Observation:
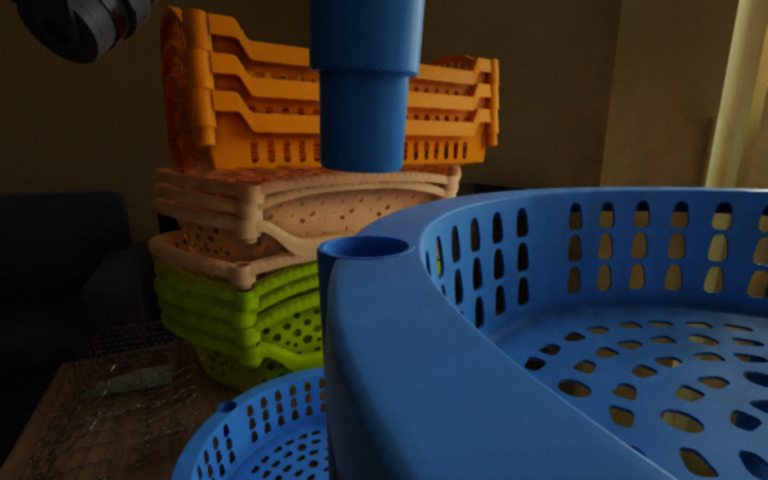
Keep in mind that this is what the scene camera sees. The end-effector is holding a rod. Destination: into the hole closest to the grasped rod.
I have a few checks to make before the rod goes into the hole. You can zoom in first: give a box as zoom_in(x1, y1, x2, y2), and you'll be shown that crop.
zoom_in(170, 0, 510, 340)
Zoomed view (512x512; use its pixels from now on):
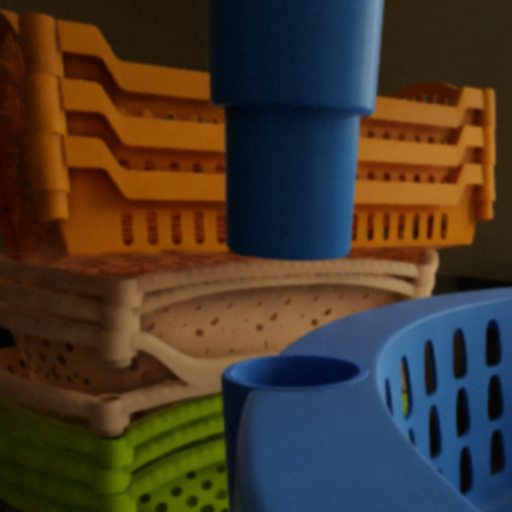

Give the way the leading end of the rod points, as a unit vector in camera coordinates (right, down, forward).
[-0.05, 0.95, 0.31]

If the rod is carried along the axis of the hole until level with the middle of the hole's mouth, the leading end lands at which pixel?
(290, 378)

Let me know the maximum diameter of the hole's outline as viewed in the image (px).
126 px

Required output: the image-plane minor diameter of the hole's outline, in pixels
31 px

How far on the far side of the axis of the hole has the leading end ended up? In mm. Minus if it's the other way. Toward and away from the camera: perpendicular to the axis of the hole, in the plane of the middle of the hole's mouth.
-5

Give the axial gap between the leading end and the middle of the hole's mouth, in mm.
18 mm

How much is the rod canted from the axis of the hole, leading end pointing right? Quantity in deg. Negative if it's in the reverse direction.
-3

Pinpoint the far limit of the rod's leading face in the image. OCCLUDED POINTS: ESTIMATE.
(288, 243)

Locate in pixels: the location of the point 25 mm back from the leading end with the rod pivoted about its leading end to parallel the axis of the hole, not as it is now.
(285, 55)

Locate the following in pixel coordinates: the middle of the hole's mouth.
(295, 369)

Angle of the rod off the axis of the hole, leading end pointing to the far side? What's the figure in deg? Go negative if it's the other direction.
5

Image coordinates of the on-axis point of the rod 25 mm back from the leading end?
(295, 51)

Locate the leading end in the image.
(288, 251)
